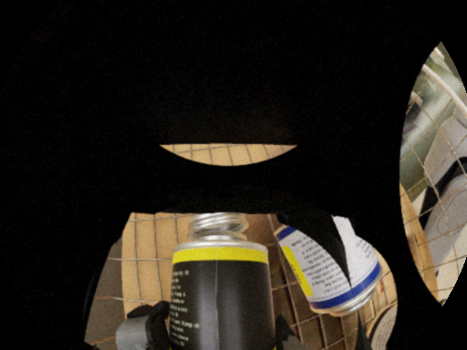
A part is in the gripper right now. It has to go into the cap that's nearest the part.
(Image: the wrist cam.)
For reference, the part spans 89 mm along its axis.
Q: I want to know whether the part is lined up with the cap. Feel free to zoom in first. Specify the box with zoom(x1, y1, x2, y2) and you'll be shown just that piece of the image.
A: zoom(120, 170, 300, 350)
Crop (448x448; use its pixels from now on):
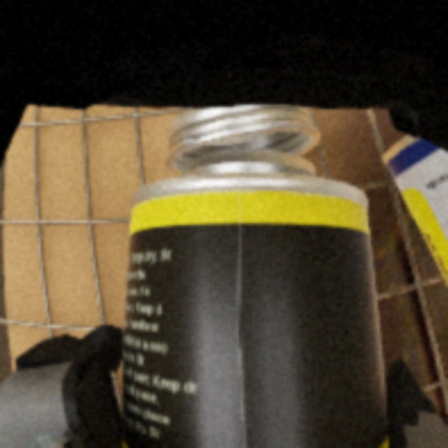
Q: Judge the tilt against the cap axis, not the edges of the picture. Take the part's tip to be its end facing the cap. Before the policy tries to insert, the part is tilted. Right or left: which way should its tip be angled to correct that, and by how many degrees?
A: Left, 11 degrees
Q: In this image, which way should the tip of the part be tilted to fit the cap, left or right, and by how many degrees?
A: Left, 11 degrees
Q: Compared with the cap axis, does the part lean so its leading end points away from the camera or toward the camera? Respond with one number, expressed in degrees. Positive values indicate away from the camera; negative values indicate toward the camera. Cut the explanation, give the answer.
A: 8
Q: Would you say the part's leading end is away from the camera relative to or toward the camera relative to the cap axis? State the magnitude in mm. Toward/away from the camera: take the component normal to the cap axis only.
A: Hard to tell from this view: probably between 7 mm toward and 5 mm away. I'd look again from closer, or from another side.
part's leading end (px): (248, 174)
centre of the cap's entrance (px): (243, 156)
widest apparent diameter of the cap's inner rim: 142 px
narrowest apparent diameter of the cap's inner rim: 35 px
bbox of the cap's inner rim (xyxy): [172, 131, 313, 174]
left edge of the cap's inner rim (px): (173, 167)
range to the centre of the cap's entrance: 13.2 cm
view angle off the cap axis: 76°
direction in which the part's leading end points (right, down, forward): [-0.04, -0.75, 0.66]
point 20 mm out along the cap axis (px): (257, 219)
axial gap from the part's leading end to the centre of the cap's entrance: 6 mm
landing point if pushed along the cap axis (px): (245, 156)
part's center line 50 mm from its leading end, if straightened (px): (285, 333)
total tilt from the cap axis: 13°
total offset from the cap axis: 1 mm
